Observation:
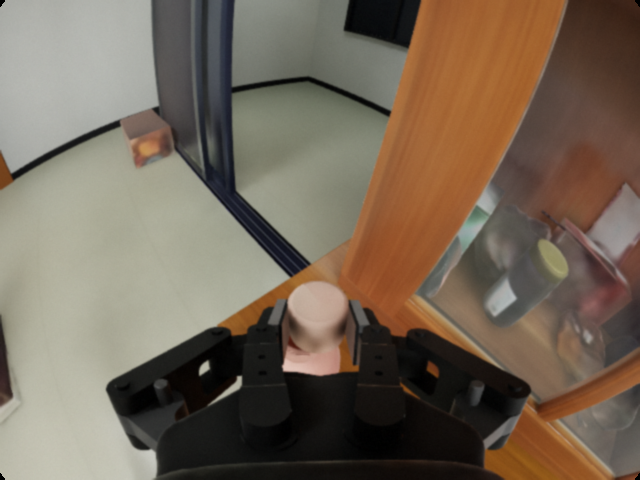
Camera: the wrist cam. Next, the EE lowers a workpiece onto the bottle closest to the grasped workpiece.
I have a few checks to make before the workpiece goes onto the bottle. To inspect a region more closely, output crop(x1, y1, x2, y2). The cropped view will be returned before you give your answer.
crop(220, 270, 370, 420)
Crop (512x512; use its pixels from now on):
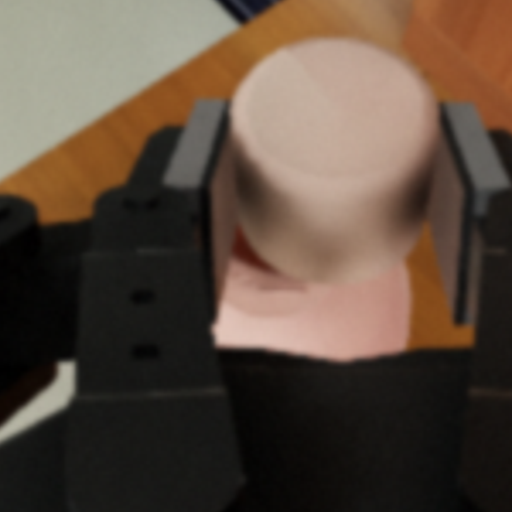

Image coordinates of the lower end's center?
[332, 203]

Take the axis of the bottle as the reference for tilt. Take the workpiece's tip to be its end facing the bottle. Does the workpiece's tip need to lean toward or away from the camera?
It needs to lean away from the camera.

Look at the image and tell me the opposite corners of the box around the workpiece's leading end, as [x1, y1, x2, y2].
[238, 129, 426, 284]

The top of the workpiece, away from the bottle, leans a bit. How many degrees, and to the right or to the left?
8.5° to the left

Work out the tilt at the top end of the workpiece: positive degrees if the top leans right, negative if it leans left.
-8.5°

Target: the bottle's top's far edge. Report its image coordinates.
[298, 141]

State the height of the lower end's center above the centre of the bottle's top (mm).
10.5

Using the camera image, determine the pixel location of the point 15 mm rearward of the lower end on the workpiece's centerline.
[334, 154]

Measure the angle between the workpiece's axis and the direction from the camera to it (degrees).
33.4

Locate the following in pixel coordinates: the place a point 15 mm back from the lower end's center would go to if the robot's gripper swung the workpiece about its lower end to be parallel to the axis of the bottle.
[344, 167]

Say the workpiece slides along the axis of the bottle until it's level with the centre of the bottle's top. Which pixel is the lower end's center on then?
[325, 224]

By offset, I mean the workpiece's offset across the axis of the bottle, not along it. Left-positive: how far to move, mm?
9.2 mm

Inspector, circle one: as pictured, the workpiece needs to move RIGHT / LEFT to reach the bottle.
Left

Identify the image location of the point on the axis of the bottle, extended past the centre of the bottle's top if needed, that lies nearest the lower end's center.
[284, 185]

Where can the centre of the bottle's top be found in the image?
[279, 208]

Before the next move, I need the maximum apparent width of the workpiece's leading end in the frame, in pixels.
189

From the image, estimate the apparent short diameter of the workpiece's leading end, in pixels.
154
